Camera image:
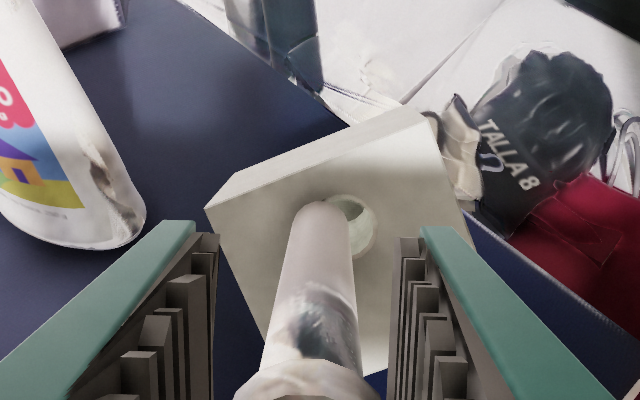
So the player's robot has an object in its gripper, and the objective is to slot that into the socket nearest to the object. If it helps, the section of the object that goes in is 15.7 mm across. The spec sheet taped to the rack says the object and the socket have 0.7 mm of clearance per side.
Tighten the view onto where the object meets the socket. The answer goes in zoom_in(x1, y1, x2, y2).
zoom_in(240, 140, 440, 340)
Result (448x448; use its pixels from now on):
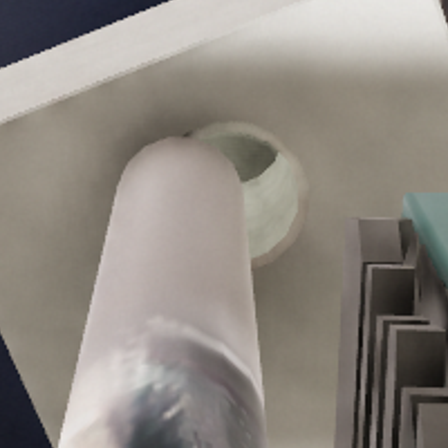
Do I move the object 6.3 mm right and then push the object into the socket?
Yes. It's already straight, so go ahead.
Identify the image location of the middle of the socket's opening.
(230, 197)
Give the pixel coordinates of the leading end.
(180, 198)
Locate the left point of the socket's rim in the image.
(161, 195)
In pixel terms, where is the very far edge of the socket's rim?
(227, 263)
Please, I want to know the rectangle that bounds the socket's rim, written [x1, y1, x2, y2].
[163, 132, 297, 261]
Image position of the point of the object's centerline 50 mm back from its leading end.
(170, 348)
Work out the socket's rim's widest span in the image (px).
137 px
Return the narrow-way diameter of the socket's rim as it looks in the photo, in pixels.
129 px
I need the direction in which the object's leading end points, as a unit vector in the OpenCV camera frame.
[0.02, -0.23, 0.97]
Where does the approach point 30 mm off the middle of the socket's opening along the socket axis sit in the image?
(232, 273)
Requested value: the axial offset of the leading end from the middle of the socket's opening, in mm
1.4 mm
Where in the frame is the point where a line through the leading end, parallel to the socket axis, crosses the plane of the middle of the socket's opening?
(180, 195)
